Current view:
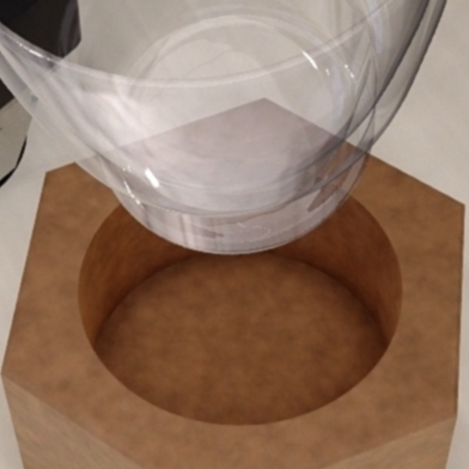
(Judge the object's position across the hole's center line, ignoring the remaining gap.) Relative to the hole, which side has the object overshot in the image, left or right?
Left
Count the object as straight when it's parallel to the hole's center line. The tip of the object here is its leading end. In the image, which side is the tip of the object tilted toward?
Right
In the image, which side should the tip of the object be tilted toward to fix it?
Left
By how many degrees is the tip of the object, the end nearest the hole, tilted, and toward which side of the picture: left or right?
4° to the right
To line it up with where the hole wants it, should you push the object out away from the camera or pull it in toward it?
Pull in
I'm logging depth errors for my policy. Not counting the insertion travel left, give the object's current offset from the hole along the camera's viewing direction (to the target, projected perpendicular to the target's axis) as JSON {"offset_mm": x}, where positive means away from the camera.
{"offset_mm": 13.1}
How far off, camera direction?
13.1 mm too far from the camera.
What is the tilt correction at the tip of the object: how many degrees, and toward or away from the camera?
14° toward the camera
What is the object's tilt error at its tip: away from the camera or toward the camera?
The tip is off by 14° away from the camera.
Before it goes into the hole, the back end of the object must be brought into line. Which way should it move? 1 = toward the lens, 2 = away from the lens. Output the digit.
2
